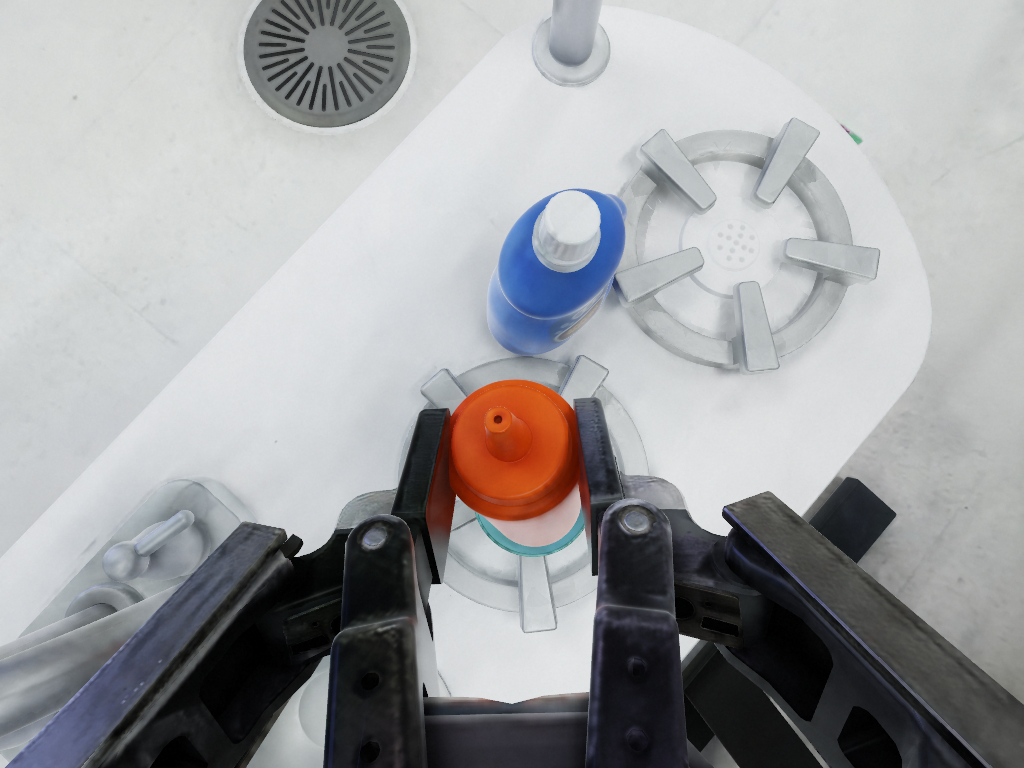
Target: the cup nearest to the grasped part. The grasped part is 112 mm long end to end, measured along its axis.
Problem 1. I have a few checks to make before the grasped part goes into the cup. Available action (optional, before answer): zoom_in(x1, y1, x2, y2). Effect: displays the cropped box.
zoom_in(280, 280, 700, 700)
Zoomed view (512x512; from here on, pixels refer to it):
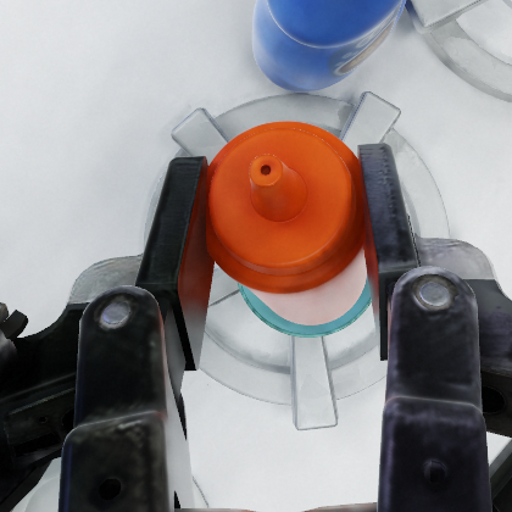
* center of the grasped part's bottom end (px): (310, 267)
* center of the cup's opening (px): (308, 262)
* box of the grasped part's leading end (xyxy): [255, 212, 366, 325]
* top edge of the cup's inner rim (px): (308, 191)
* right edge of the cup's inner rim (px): (379, 262)
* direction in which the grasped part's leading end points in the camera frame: [0.10, 0.33, 0.94]

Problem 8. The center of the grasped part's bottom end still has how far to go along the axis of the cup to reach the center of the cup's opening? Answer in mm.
Hard to tell from nearly end-on: about 5 to 30 mm. A look from the side would settle it.
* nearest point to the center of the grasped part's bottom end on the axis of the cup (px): (310, 266)
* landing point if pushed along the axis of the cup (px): (308, 263)

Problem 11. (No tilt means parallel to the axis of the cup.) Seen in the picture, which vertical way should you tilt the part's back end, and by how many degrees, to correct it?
Down, 14°

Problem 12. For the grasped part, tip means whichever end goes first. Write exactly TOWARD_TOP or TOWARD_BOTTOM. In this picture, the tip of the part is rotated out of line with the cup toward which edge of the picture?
TOWARD_BOTTOM

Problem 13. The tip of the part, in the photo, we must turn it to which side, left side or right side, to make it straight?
left

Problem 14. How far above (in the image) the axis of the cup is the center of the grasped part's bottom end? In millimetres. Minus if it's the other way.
0

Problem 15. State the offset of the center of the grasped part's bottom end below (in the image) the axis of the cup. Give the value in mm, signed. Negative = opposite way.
0
